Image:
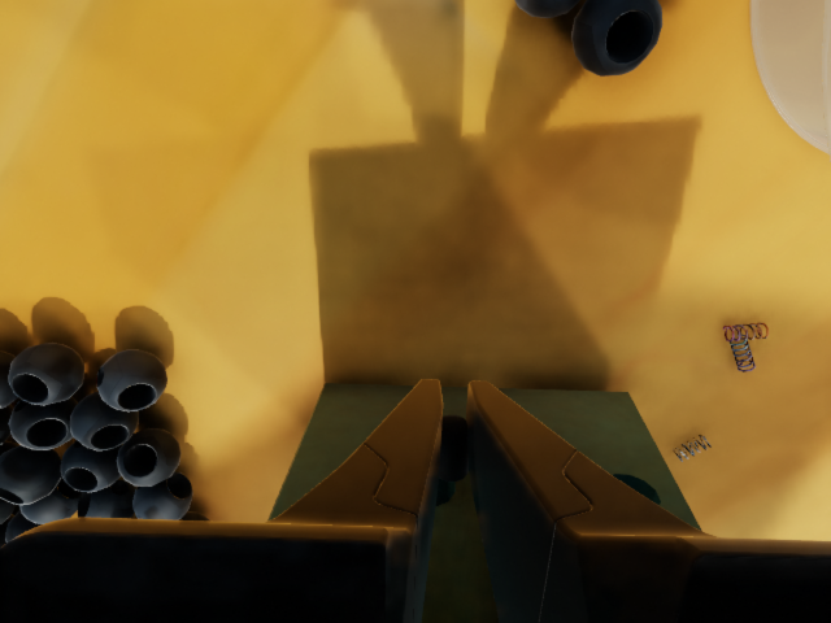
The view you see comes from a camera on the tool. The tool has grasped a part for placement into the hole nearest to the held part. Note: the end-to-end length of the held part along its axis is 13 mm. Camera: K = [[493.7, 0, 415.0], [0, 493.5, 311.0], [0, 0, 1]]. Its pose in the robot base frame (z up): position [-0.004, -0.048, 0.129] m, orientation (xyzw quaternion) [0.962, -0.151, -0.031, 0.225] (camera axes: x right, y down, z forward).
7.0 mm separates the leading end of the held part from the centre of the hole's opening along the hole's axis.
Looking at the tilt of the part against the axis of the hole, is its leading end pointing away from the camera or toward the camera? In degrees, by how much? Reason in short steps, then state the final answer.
If it were straight, the part would be seen about 46° from end-on
It's seen about 52° from end-on
Its rear end leans 52 - 46 = 6° away from the camera, so its leading end points toward the camera
=> 6 degrees toward
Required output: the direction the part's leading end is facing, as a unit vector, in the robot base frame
[-0.30, -0.95, 0.10]
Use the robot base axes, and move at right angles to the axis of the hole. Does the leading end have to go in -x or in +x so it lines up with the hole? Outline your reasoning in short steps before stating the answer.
Move right ≈ -5.2 mm, along [0.96, -0.29, 0.06]
Move away from the camera ≈ 2.4 mm, along [0.05, -0.02, -1.00]
x: -5.2 × 0.96 + 2.4 × 0.05 = -4.9 mm
=> -x
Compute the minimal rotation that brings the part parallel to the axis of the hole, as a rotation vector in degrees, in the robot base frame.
[6, -2, 1]
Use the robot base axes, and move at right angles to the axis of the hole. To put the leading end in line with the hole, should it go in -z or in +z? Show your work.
Move right ≈ -5.2 mm, along [0.96, -0.29, 0.06]
Move away from the camera ≈ 2.4 mm, along [0.05, -0.02, -1.00]
z: -5.2 × 0.06 + 2.4 × -1.0 = -2.7 mm
=> -z
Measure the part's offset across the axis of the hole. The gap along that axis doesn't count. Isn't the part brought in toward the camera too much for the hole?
Yes
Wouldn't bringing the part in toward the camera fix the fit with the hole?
No
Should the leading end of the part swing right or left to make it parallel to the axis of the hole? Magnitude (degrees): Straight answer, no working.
1 degree right
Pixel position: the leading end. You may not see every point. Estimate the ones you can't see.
(451, 471)
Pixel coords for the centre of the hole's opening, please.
(428, 485)
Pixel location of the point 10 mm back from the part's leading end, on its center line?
(452, 433)
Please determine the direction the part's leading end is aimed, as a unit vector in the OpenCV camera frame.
[0.00, 0.94, 0.35]
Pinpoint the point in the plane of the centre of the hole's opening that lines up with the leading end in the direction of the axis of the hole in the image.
(450, 494)
